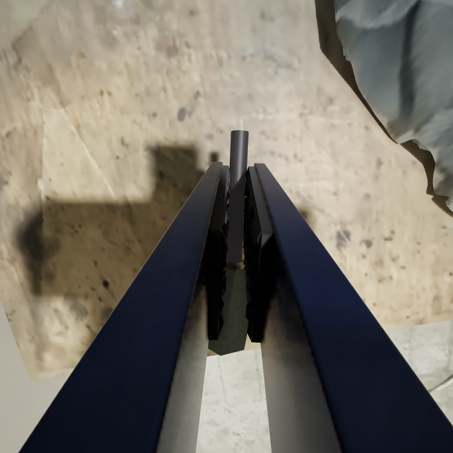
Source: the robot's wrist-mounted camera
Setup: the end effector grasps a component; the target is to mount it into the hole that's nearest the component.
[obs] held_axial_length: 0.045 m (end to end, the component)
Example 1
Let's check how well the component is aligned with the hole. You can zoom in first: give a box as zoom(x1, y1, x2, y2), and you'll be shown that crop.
zoom(170, 160, 310, 300)
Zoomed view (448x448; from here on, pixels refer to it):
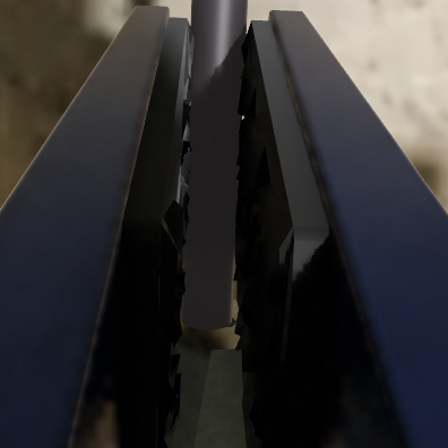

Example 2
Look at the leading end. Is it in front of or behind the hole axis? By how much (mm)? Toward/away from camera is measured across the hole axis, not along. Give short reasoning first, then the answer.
Leading end at [205, 320], hole at [209, 317]
Gap along the axis ≈ 1.1 mm
Pushed straight in, it lands at [204, 329]
Its miss has a component of 12.9 px toward the viewer
Scale that way ≈ 2.84 px/mm
Offset = 12.9 / 2.84 = 4.5 mm
Final answer: In front, 4.5 mm

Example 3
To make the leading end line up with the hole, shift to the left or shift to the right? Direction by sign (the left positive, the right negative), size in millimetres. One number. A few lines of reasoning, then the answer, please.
Leading end at [205, 320], hole at [209, 317]
Gap along the axis ≈ 1.1 mm
Pushed straight in, it lands at [204, 329]
Its miss has a component of 3.1 px to the left
Scale that way ≈ 8.44 px/mm
Offset = 3.1 / 8.44 = 0.4 mm
Final answer: -0.4

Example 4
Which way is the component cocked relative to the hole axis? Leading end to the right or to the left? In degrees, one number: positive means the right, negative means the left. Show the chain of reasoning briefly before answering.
Leading end at [205, 320]
30 mm back along its center line: [217, 56]
If it were straight, that would be at [252, 60]
The difference has a component of 34.7 px to the left
At about 9.28 px/mm, that's 34.7 / 9.28 = 3.7 mm
Its tail end leans asin(3.7 / 30) = 7° that way, so its leading end points to the right
Final answer: 7
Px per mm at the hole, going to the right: 8.3
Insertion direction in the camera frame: [-0.16, 0.96, 0.21]
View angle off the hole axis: 71 degrees
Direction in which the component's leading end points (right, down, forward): [-0.03, 0.98, 0.21]
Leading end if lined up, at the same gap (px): [211, 309]
